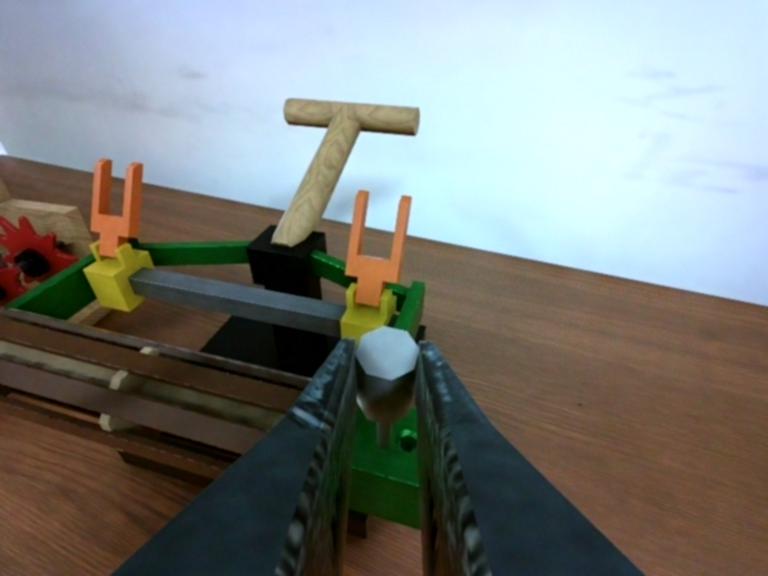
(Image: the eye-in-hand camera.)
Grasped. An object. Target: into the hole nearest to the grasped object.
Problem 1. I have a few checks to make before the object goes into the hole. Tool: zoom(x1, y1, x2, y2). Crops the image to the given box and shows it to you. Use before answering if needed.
zoom(320, 340, 470, 490)
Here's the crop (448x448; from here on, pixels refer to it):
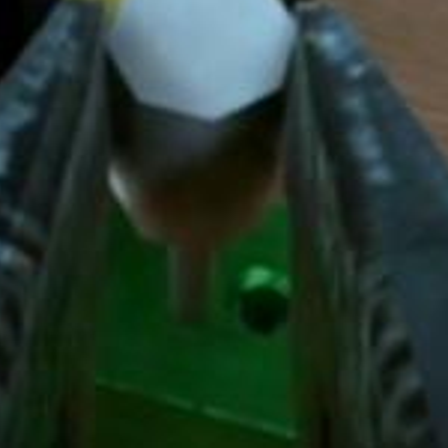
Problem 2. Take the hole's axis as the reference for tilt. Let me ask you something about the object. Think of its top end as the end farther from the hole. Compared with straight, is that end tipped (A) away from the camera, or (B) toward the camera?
B
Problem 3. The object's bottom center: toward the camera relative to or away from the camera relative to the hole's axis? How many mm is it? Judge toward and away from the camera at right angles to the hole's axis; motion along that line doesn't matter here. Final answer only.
4.1 mm toward
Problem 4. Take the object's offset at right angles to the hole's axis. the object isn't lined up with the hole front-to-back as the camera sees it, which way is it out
forward, toward the camera
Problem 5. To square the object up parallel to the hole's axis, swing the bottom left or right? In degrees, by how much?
1° right
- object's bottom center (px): (189, 322)
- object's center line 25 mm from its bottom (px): (194, 213)
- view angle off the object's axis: 22°
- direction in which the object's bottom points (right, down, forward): [-0.02, 0.69, 0.72]
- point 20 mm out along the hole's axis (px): (270, 185)
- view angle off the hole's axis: 34°
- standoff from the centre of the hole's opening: 1.5 mm
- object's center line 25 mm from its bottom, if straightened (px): (191, 171)
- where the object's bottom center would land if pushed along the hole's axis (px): (189, 330)
